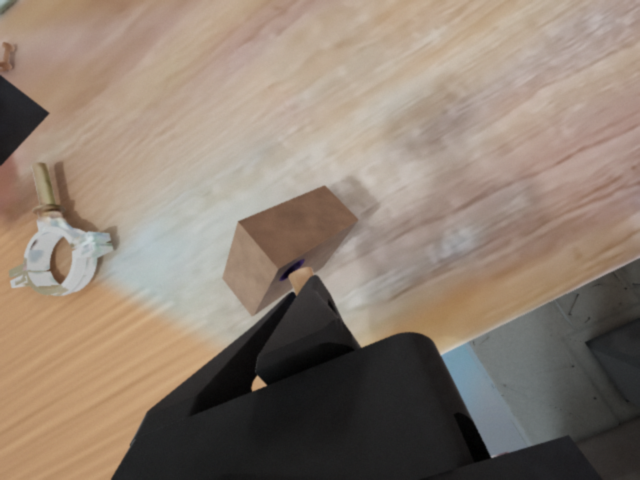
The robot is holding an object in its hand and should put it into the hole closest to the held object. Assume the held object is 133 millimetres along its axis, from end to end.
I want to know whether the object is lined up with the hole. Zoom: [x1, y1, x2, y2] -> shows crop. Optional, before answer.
[230, 220, 330, 320]
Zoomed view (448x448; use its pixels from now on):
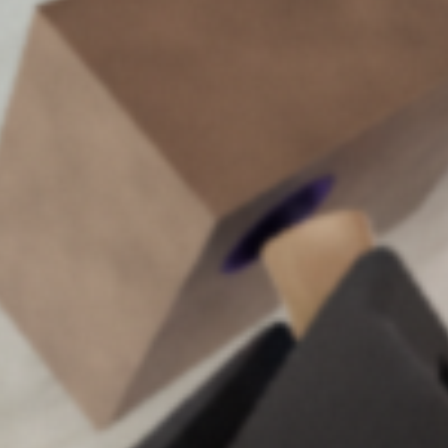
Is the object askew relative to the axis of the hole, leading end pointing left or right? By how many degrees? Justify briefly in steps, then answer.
Leading end at (314, 233)
10 mm back along its center line: (346, 321)
If it were straight, that would be at (375, 304)
The difference has a component of 32.8 px left
At about 9.63 px/mm, that's 32.8 / 9.63 = 3.4 mm
Its rear end leans asin(3.4 / 10) = 20° that way, so its leading end points right
Answer: right, 20 deg
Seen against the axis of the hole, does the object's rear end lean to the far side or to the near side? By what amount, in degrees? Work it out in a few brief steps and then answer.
If it were straight, the object would be seen about 79° from end-on
It's seen about 76° from end-on
Its rear end leans 79 - 76 = 3° to the near side, so its leading end points to the far side
Answer: near side, 3 deg
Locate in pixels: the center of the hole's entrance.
(279, 224)
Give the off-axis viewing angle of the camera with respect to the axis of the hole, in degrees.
78 deg
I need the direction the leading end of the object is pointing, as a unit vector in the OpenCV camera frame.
[-0.36, -0.88, 0.32]
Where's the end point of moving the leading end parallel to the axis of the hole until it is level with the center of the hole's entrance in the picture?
(285, 200)
